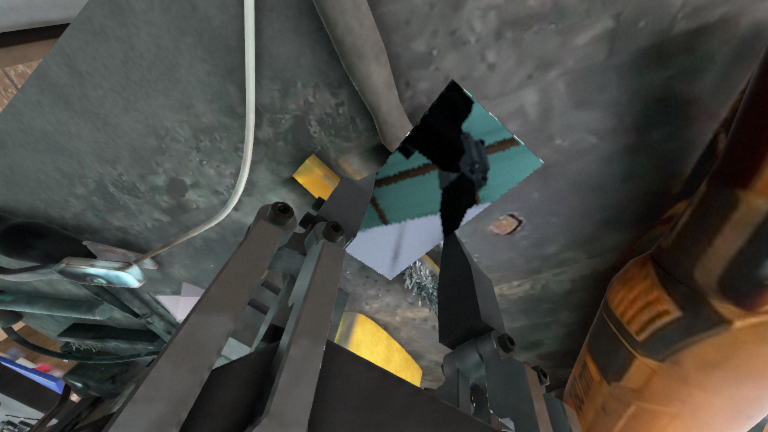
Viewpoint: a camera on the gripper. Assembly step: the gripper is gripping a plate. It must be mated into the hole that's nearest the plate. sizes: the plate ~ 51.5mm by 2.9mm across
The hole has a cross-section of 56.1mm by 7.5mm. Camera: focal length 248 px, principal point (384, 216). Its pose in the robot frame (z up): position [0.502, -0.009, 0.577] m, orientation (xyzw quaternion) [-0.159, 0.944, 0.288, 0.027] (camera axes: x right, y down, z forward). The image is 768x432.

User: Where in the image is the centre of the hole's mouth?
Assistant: (278, 317)

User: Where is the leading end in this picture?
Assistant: (359, 258)

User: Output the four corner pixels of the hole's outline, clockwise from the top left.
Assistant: (252, 296), (306, 330), (303, 337), (246, 304)

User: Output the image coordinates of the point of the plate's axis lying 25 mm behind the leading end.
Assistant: (381, 237)

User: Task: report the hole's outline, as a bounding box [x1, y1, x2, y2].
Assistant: [246, 296, 306, 337]

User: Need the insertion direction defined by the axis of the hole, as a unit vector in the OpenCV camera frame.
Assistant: [-0.67, 0.57, 0.48]

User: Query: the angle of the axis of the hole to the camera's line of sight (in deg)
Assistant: 31

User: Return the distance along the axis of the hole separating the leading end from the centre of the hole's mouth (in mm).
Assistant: 109.8

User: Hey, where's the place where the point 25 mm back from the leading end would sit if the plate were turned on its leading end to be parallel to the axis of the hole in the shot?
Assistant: (385, 238)

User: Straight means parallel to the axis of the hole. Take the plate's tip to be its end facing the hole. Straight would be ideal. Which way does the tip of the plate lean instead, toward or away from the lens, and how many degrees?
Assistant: Away from the lens, 7°

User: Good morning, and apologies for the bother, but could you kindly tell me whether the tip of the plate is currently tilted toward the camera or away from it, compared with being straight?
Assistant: Away

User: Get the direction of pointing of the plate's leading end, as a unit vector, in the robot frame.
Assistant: [0.33, 0.94, -0.08]

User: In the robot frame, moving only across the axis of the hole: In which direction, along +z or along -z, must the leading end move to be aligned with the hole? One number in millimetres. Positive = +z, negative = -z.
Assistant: -1.4

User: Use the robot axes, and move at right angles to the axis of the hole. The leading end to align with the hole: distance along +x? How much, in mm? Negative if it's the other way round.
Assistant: +2.3

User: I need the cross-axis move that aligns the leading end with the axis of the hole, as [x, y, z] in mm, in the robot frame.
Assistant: [2.3, -1.1, -1.4]
